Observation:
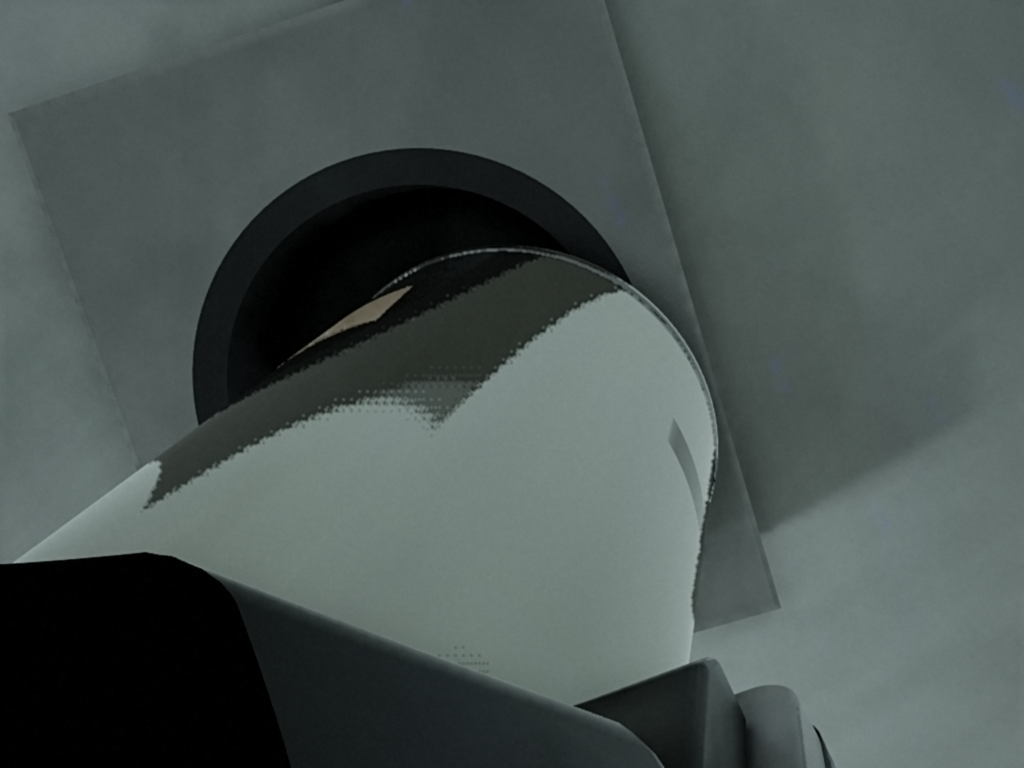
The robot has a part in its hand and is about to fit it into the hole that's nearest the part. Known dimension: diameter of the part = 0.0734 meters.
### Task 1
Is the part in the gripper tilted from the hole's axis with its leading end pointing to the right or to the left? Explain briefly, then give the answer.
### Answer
Leading end at (514, 443)
50 mm back along its center line: (439, 568)
If it were straight, that would be at (500, 514)
The difference has a component of 61.4 px to the left
At about 7.08 px/mm, that's 61.4 / 7.08 = 8.7 mm
Its back end leans asin(8.7 / 50) = 10° that way, so its leading end points to the right
Final answer: Right
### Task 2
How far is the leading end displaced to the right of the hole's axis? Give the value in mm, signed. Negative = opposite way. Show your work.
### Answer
Leading end at (514, 443), hole at (420, 383)
Gap along the axis ≈ 11.5 mm
Pushed straight in, it lands at (516, 431)
Its miss has a component of 95.2 px to the right
Scale that way ≈ 5.19 px/mm
Offset = 95.2 / 5.19 = 18.3 mm
Final answer: 18.3
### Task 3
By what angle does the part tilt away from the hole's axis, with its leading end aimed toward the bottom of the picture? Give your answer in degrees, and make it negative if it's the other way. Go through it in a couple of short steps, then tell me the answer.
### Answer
Leading end at (514, 443)
50 mm back along its center line: (439, 568)
If it were straight, that would be at (500, 514)
The difference has a component of 57.9 px toward the bottom of the picture
At about 6.87 px/mm, that's 57.9 / 6.87 = 8.4 mm
Its back end leans asin(8.4 / 50) = 10° that way, so its leading end points toward the top of the picture
Final answer: -10
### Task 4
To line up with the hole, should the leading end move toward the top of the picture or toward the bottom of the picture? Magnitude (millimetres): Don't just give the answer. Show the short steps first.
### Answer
Leading end at (514, 443), hole at (420, 383)
Gap along the axis ≈ 11.5 mm
Pushed straight in, it lands at (516, 431)
Its miss has a component of 47.3 px toward the bottom of the picture
Scale that way ≈ 5.13 px/mm
Offset = 47.3 / 5.13 = 9.2 mm
Final answer: Up, 9.2 mm
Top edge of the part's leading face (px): (506, 244)
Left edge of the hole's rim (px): (226, 382)
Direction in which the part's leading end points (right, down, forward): [0.21, -0.31, 0.93]
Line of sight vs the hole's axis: 11°
